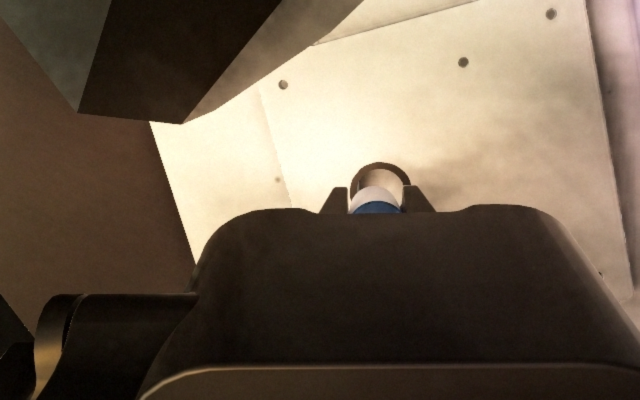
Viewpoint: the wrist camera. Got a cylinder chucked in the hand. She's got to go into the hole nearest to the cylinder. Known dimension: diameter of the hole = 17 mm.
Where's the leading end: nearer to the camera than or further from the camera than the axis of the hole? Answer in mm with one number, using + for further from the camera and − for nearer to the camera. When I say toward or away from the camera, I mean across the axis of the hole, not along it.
1.9
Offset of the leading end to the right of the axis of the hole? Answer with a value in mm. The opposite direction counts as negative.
0.0
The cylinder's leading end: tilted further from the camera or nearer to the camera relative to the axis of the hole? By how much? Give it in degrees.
Further, 11.9 degrees
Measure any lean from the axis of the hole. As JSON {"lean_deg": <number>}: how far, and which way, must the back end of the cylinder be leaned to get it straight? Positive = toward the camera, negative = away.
{"lean_deg": -11.9}
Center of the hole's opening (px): (380, 192)
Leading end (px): (374, 210)
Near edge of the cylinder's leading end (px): (382, 187)
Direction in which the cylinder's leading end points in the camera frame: [0.06, -0.10, 0.99]
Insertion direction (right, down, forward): [0.18, -0.27, 0.94]
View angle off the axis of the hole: 16.1 degrees
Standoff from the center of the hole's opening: 15.8 mm
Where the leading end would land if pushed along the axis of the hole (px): (378, 197)
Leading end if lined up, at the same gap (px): (375, 205)
